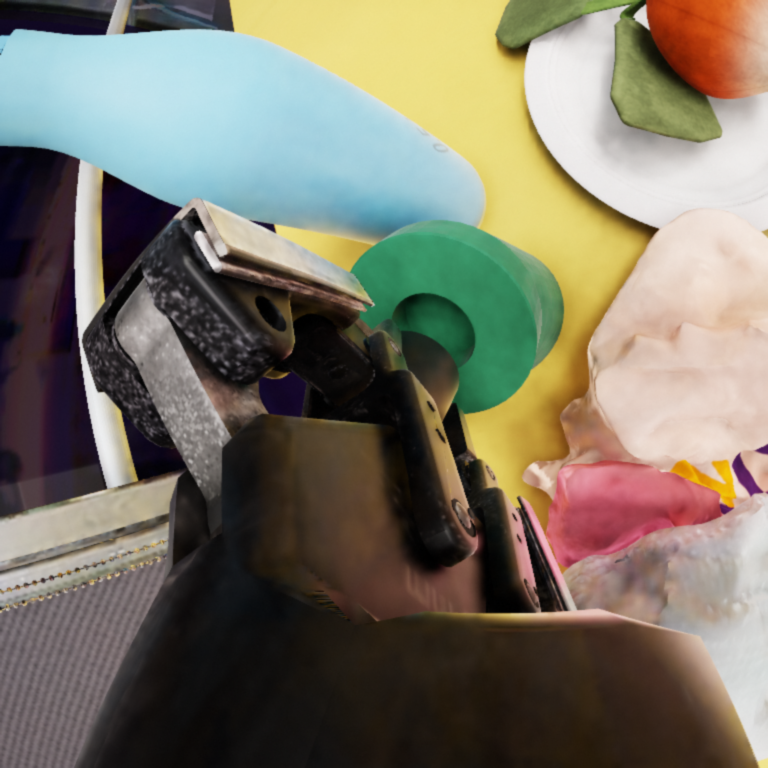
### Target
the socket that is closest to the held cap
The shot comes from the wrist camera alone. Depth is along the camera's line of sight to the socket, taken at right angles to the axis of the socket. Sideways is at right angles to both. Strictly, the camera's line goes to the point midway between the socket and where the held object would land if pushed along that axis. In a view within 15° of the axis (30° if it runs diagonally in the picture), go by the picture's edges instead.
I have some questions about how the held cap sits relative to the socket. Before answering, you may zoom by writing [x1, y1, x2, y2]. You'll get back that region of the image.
[360, 260, 560, 460]
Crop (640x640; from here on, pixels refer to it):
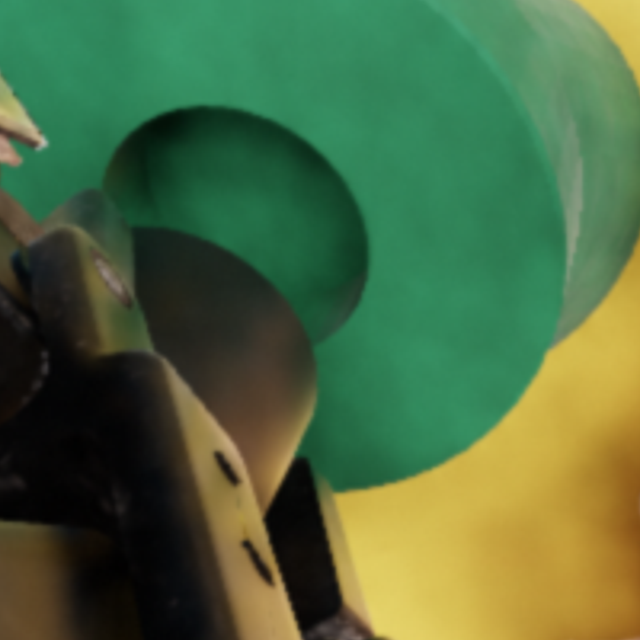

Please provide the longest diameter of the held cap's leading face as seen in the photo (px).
298

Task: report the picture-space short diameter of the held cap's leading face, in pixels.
216

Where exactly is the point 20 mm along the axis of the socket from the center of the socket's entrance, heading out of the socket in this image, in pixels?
[175, 318]

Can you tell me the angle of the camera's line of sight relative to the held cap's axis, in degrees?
43

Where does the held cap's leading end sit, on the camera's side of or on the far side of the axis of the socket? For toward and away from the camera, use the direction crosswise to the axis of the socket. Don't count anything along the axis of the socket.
far side

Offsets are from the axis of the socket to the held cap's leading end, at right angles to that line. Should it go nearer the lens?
Yes

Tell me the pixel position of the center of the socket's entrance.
[230, 237]

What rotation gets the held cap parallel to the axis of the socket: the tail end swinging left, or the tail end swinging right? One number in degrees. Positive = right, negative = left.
-1

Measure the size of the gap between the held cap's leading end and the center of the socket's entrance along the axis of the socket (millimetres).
19

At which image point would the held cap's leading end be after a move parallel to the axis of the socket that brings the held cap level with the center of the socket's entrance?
[225, 277]

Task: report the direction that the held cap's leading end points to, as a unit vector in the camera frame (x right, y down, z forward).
[0.42, -0.60, 0.68]

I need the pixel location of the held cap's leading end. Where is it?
[174, 355]

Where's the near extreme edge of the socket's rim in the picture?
[298, 134]
